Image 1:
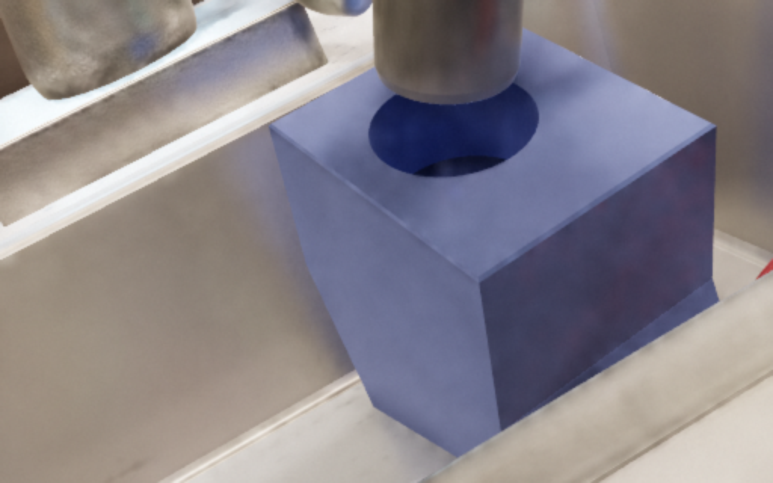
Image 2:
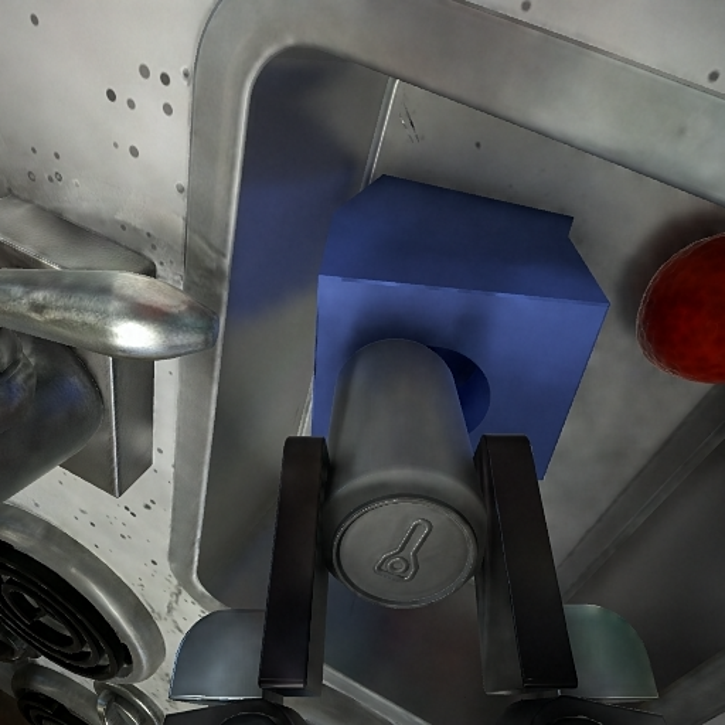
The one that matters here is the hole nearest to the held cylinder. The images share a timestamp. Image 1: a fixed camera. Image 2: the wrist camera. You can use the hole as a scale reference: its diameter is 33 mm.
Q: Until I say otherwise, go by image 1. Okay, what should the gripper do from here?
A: Tilt the held cylinder's back end 8° to the left and 5° toward the viewer, pivoting on its leading end. Shift the held cylinder 11 mm toward the viewer. Then slide it straight in.
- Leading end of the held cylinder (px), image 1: (446, 71)
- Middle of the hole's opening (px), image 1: (452, 123)
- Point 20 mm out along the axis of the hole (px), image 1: (439, 34)
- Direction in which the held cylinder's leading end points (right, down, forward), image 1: [0.02, 0.81, 0.59]
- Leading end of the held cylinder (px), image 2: (394, 389)
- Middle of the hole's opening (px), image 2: (424, 400)
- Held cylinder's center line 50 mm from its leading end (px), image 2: (403, 536)
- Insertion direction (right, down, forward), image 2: [0.05, -0.57, 0.82]
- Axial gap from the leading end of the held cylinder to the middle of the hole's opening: 5 mm
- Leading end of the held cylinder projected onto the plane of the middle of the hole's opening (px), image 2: (394, 377)
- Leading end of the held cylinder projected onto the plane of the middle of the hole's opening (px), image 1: (450, 92)

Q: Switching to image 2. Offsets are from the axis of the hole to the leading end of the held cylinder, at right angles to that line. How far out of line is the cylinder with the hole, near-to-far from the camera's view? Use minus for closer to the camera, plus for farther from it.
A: -8 mm

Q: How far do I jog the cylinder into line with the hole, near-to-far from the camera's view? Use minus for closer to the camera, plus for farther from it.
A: +8 mm
